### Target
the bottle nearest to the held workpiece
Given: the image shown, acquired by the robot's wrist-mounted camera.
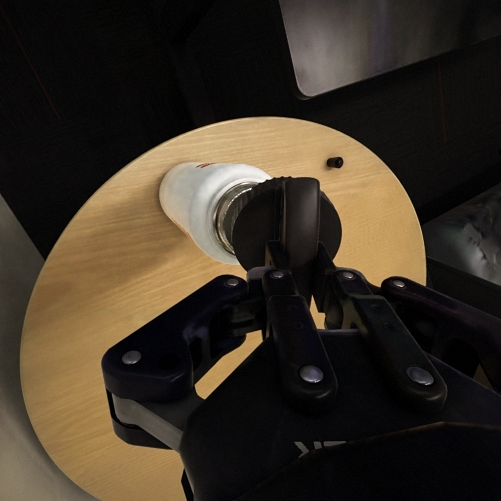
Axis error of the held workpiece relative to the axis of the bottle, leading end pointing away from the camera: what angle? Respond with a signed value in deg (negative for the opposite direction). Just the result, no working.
15.1

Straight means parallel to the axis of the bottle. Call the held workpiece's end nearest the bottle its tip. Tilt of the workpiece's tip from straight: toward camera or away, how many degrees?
Away, 15.1°

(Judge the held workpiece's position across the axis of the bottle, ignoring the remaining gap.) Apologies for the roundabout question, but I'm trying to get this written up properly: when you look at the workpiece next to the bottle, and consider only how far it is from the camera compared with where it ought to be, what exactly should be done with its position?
Move it farther from the camera

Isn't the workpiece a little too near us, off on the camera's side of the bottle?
Yes

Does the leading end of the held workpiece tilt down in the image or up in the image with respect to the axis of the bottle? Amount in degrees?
up, 18.6 degrees
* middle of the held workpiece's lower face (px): [283, 226]
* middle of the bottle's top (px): [256, 223]
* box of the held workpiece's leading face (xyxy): [231, 175, 334, 271]
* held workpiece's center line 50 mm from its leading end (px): [294, 262]
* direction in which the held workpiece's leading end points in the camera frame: [-0.03, -0.45, 0.89]
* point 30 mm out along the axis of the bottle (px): [274, 231]
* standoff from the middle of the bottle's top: 4.26 cm
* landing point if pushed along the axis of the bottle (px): [257, 216]
